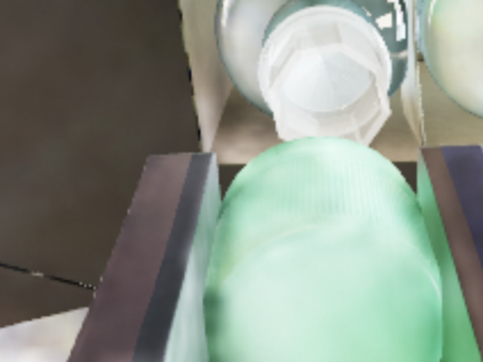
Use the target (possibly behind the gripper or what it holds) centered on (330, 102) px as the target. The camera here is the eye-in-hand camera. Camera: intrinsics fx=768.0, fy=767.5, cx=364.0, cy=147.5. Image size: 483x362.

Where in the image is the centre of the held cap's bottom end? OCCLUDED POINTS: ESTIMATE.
(319, 228)
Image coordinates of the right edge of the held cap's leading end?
(417, 216)
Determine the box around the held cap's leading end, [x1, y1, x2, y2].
[219, 135, 417, 312]
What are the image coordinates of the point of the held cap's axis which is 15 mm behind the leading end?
(323, 292)
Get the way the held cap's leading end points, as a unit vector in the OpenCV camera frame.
[-0.08, -0.36, 0.93]
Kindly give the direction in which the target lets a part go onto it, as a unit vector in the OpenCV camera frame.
[-0.09, -0.32, 0.94]
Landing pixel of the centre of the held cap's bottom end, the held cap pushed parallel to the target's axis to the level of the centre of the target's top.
(312, 139)
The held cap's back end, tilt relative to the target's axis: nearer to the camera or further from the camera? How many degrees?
2° further
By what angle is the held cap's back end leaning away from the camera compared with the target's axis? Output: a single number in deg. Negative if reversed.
2
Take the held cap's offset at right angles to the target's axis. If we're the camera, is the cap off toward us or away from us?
away from us
